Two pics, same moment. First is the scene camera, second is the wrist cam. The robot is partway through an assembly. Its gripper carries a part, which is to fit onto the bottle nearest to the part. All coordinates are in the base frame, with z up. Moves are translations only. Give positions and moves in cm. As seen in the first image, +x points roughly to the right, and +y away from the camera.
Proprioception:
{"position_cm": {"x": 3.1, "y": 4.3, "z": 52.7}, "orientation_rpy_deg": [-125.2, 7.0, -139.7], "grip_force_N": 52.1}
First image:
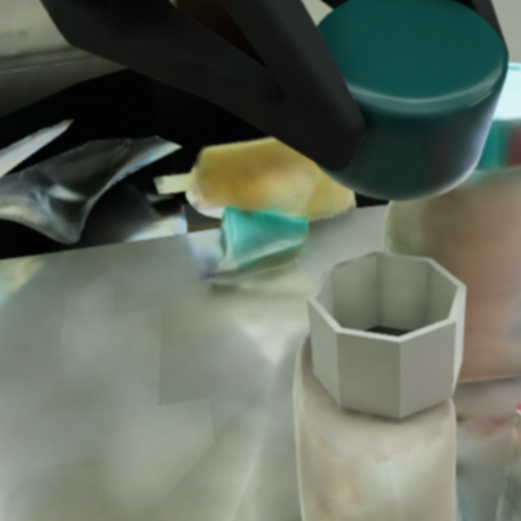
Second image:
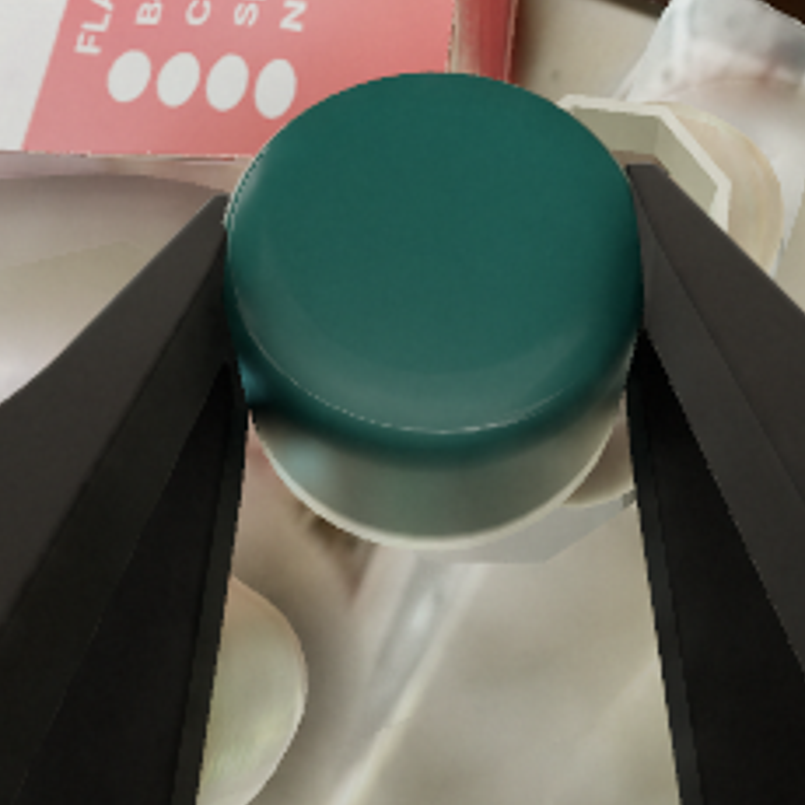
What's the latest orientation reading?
[-125.2, 7.0, -139.7]

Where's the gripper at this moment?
{"x": 3.1, "y": 4.3, "z": 52.7}

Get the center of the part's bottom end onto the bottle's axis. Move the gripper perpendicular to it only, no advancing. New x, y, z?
{"x": 2.9, "y": 1.9, "z": 52.7}
